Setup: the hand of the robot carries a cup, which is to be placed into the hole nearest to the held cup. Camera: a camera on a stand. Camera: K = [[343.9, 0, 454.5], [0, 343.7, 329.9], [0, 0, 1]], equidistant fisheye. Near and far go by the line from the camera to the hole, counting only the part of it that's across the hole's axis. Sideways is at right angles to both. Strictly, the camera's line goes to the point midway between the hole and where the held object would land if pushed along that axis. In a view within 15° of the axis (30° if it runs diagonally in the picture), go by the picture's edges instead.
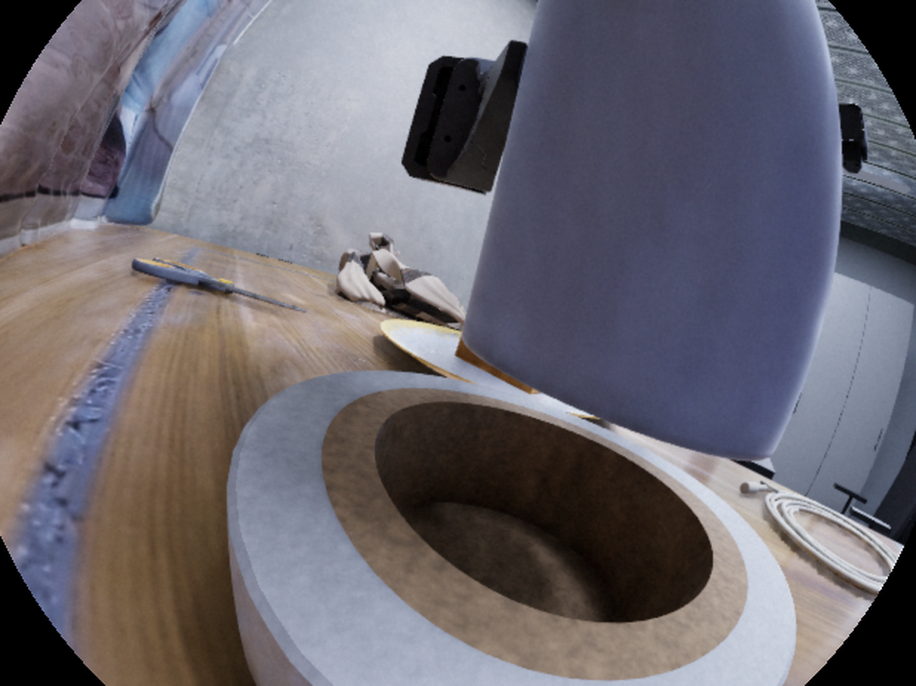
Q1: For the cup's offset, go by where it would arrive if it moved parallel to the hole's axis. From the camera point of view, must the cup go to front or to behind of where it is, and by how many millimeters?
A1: To front, 6.3 mm

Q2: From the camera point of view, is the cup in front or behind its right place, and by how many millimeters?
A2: Behind, 6.3 mm

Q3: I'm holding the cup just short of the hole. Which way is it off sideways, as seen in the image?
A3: Right.

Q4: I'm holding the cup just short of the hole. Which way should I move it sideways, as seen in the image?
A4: Left.

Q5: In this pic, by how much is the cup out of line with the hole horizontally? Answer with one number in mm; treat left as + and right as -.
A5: -4.2 mm
